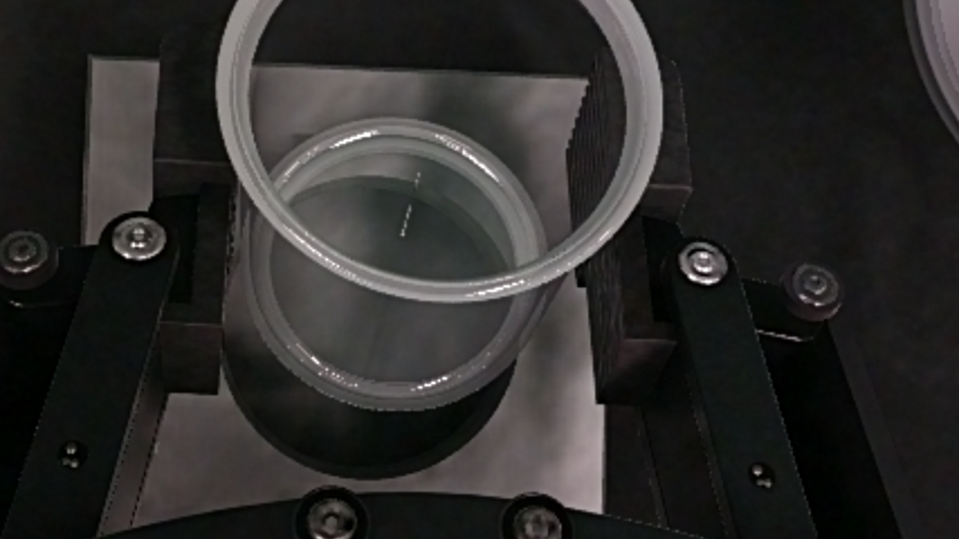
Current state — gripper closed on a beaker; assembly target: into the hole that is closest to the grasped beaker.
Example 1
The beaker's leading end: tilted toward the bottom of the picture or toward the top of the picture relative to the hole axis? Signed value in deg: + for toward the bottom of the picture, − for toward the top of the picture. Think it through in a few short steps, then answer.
Leading end at (393, 265)
30 mm back along its center line: (421, 165)
If it were straight, that would be at (415, 253)
The difference has a component of 89.5 px toward the top of the picture
At about 10.24 px/mm, that's 89.5 / 10.24 = 8.7 mm
Its tail end leans asin(8.7 / 30) = 17° that way, so its leading end points toward the bottom of the picture
Answer: 17
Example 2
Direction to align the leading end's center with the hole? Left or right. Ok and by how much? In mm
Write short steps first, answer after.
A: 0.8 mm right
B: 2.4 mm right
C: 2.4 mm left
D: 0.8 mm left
Leading end at (393, 265), hole at (369, 327)
Gap along the axis ≈ 8.2 mm
Pushed straight in, it lands at (389, 268)
Its miss has a component of 19.5 px right
Scale that way ≈ 8.01 px/mm
Offset = 19.5 / 8.01 = 2.4 mm
Answer: C
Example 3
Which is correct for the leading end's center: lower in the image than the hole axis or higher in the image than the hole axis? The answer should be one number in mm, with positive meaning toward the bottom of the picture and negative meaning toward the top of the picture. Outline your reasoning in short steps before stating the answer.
Leading end at (393, 265), hole at (369, 327)
Gap along the axis ≈ 8.2 mm
Pushed straight in, it lands at (389, 268)
Its miss has a component of 58.8 px toward the top of the picture
Scale that way ≈ 8.02 px/mm
Offset = 58.8 / 8.02 = 7.3 mm
Answer: -7.3
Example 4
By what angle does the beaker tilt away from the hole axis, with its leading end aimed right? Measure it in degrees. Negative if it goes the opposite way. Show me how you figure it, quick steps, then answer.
Leading end at (393, 265)
30 mm back along its center line: (421, 165)
If it were straight, that would be at (415, 253)
The difference has a component of 7.5 px right
At about 10.22 px/mm, that's 7.5 / 10.22 = 0.7 mm
Its tail end leans asin(0.7 / 30) = 1° that way, so its leading end points left
Answer: -1
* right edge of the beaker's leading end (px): (542, 267)
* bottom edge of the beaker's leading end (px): (398, 414)
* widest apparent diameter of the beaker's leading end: 302 px
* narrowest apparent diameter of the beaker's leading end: 283 px
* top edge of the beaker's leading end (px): (389, 127)
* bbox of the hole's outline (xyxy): [216, 175, 520, 480]
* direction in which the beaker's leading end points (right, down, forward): [-0.10, 0.33, 0.94]
